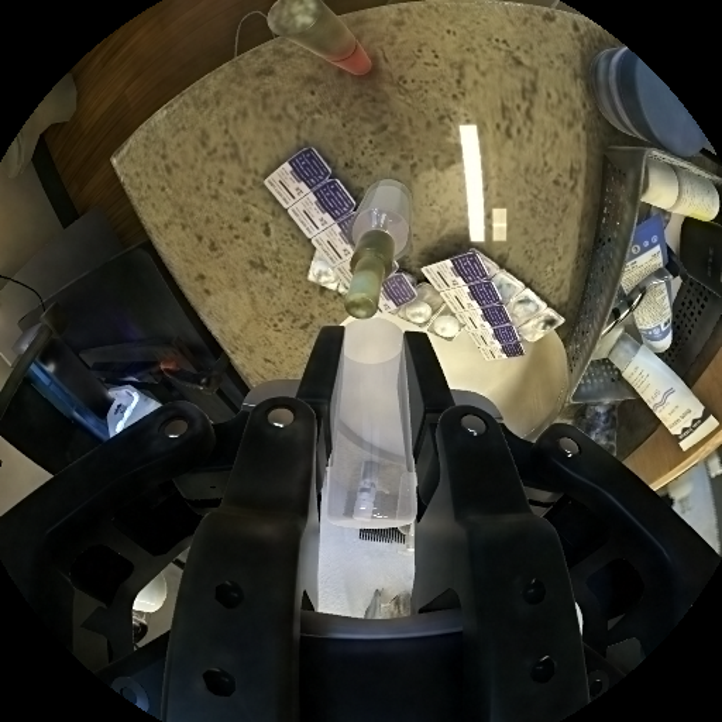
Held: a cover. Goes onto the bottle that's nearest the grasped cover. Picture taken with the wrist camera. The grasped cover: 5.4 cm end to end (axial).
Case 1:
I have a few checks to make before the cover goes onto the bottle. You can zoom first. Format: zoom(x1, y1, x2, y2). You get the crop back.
zoom(260, 290, 470, 500)
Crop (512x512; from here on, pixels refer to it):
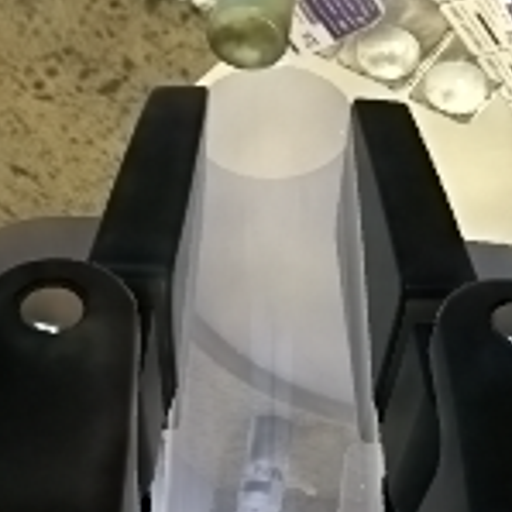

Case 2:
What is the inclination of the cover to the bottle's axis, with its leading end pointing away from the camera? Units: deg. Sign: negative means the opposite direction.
1
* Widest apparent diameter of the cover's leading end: 163 px
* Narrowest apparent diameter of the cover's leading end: 113 px
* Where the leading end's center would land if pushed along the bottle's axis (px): [285, 57]
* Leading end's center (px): [272, 126]
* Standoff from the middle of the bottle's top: 14.0 mm
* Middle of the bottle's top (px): [246, 42]

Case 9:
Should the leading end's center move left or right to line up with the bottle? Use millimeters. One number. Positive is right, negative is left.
-6.0
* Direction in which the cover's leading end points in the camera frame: [0.02, -0.76, 0.65]
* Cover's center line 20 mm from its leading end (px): [272, 254]

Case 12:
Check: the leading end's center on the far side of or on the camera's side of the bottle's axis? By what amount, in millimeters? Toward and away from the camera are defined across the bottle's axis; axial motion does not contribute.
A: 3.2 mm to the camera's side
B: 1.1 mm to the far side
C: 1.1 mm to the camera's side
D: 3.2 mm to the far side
B
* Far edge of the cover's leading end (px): [258, 178]
